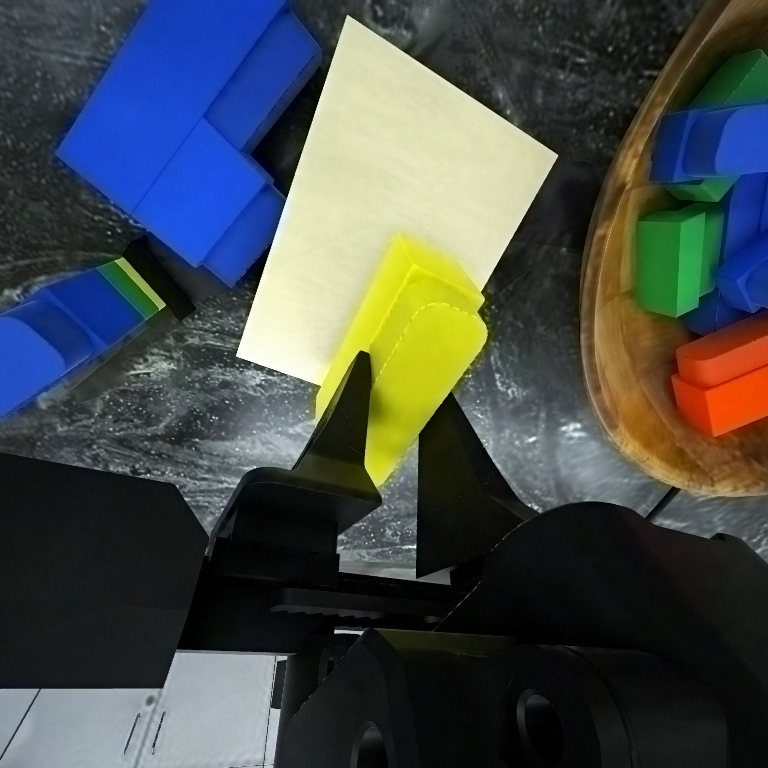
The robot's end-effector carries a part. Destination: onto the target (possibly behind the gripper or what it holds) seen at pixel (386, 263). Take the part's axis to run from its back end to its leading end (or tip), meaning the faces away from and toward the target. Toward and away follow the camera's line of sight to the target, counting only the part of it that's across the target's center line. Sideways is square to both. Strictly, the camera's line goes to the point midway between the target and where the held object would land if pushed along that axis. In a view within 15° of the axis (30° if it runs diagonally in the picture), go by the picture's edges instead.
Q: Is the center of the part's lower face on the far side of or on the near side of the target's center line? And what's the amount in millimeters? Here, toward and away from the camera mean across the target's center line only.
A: 25.9 mm to the far side
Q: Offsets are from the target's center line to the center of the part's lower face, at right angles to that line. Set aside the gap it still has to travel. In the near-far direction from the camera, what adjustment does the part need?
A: Move it nearer the camera.
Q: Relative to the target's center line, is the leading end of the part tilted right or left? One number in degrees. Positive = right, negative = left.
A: 4
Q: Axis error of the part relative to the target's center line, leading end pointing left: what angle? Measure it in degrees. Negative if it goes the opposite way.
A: -4
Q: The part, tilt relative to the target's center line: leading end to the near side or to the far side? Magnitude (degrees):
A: 8 degrees to the near side
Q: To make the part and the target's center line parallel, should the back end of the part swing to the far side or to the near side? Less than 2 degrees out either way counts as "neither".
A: Near side
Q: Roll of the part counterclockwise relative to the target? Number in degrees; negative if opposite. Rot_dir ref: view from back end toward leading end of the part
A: -1
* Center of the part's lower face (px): x=380, y=336
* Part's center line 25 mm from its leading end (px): x=386, y=364
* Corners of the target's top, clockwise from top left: x=346, y=12, x=560, y=154, x=410, y=417, x=234, y=357
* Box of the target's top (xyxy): [234, 12, 560, 417]
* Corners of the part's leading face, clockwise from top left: x=398, y=231, x=459, y=263, x=368, y=413, x=315, y=396
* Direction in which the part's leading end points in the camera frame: [-0.11, -0.60, 0.79]
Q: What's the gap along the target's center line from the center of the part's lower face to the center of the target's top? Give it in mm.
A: Hard to tell when looking along the axis: probably 8 to 30 mm. A look from the side would settle it.
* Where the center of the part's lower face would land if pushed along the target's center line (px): x=375, y=319
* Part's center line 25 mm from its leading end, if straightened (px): x=387, y=356
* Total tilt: 9 degrees
